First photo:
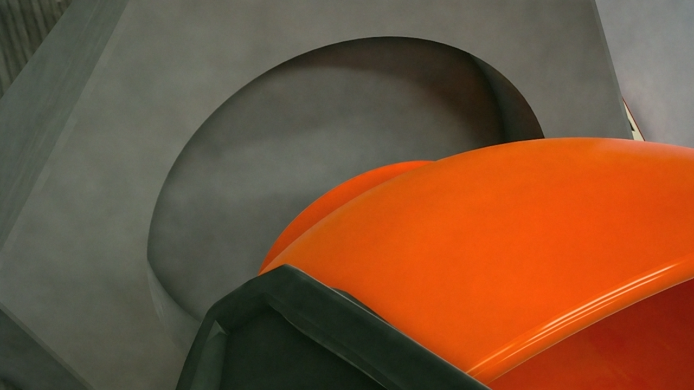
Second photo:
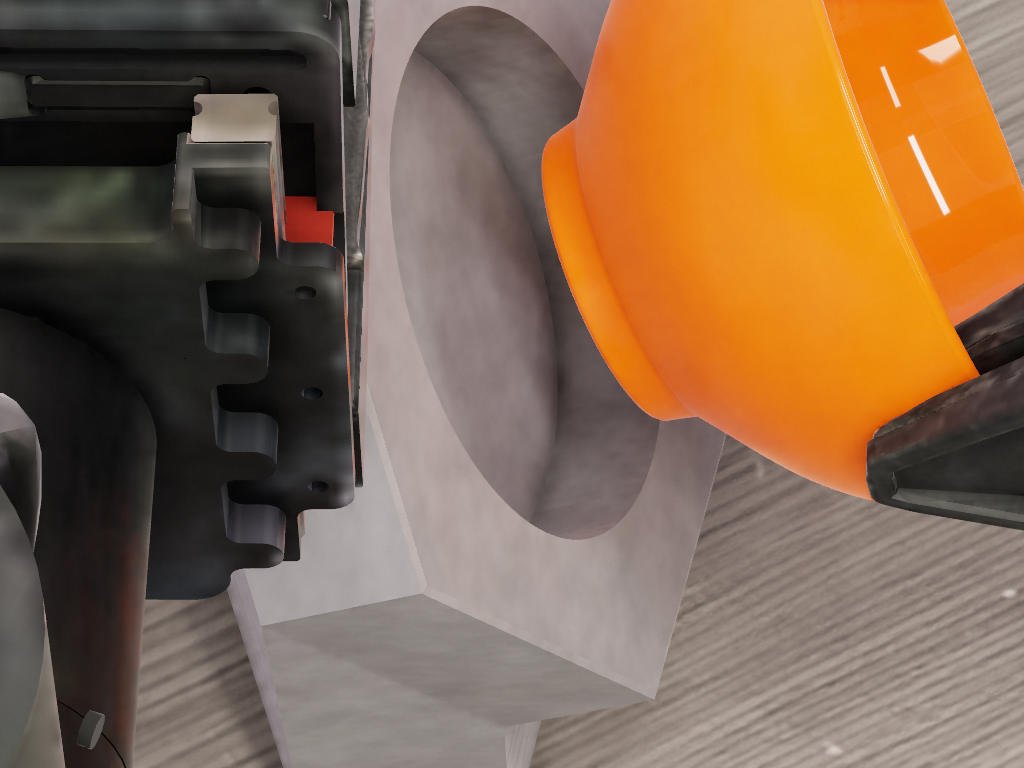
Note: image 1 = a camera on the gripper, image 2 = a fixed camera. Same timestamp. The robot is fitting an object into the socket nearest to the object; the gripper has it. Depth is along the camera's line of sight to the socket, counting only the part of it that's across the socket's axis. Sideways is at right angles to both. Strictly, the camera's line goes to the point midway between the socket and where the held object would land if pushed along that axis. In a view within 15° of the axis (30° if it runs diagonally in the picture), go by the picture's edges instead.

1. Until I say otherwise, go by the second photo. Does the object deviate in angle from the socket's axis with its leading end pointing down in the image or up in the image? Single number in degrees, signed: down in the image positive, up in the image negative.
8
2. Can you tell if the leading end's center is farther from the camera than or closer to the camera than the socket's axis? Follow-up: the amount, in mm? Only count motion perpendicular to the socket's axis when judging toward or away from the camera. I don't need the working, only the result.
Closer, 4.6 mm
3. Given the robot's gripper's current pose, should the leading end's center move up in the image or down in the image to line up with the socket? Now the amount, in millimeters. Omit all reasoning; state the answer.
Up, 3.9 mm
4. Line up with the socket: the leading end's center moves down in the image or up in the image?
Up
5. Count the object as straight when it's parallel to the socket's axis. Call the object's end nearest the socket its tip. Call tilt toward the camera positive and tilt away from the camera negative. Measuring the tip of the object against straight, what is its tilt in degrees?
+11°
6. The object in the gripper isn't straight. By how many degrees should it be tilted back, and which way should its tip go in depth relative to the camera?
11°, tip away from the camera
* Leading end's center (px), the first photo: (375, 264)
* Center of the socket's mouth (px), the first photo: (364, 242)
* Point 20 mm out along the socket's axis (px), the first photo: (401, 299)
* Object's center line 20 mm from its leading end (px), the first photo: (428, 345)
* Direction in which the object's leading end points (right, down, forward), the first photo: [-0.41, -0.62, 0.67]
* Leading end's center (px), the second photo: (608, 278)
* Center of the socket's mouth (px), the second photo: (533, 271)
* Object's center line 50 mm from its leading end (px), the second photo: (903, 159)
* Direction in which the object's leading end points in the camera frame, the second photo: [-0.89, 0.35, 0.29]
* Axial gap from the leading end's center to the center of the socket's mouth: 14.8 mm
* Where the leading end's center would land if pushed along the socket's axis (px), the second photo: (526, 298)
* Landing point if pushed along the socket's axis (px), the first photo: (350, 223)
